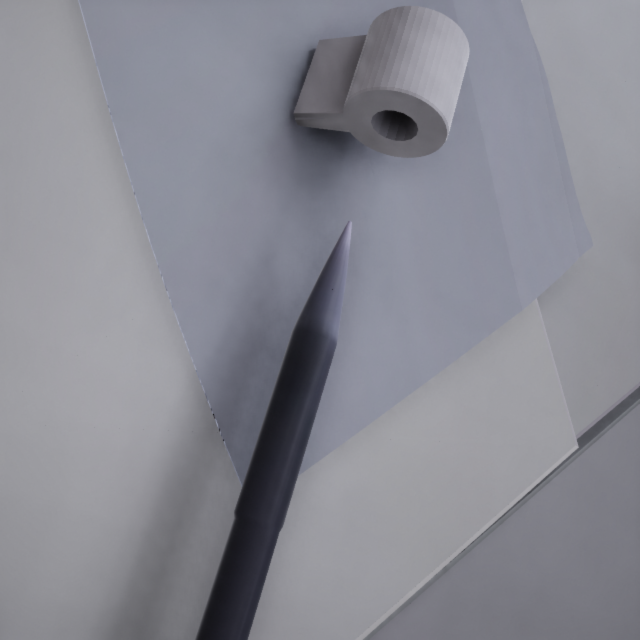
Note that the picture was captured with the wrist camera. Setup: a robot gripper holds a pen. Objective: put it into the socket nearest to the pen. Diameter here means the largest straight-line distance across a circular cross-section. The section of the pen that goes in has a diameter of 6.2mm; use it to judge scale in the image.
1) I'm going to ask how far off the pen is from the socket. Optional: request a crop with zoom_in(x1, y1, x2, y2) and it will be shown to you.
zoom_in(150, 20, 530, 400)
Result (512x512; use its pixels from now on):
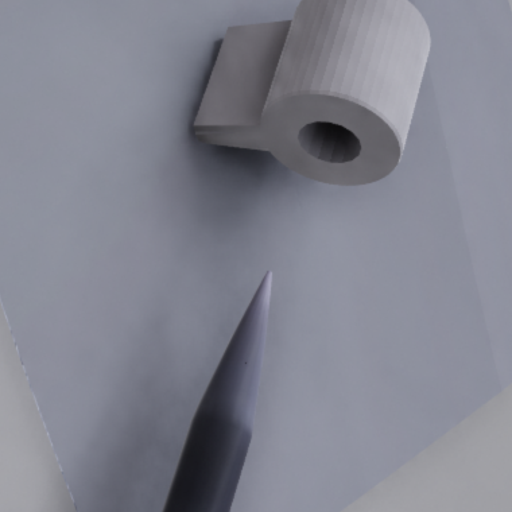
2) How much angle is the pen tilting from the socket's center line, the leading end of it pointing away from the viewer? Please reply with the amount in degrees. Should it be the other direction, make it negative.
0
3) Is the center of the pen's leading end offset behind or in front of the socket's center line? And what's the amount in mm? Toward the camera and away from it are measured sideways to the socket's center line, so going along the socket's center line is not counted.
3.8 mm behind
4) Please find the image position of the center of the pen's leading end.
(269, 272)
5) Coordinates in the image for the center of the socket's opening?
(329, 142)
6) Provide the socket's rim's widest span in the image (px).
64
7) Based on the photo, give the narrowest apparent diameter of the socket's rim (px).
39
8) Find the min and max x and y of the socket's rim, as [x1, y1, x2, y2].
[298, 121, 360, 163]
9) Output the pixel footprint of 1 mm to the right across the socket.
6.5
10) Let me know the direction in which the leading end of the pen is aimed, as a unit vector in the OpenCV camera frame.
[0.27, -0.91, 0.32]
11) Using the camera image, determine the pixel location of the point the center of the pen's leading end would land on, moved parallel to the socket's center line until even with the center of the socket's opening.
(305, 151)
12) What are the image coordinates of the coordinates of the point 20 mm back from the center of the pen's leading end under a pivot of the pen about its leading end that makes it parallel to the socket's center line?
(233, 393)
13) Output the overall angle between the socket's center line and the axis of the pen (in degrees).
0
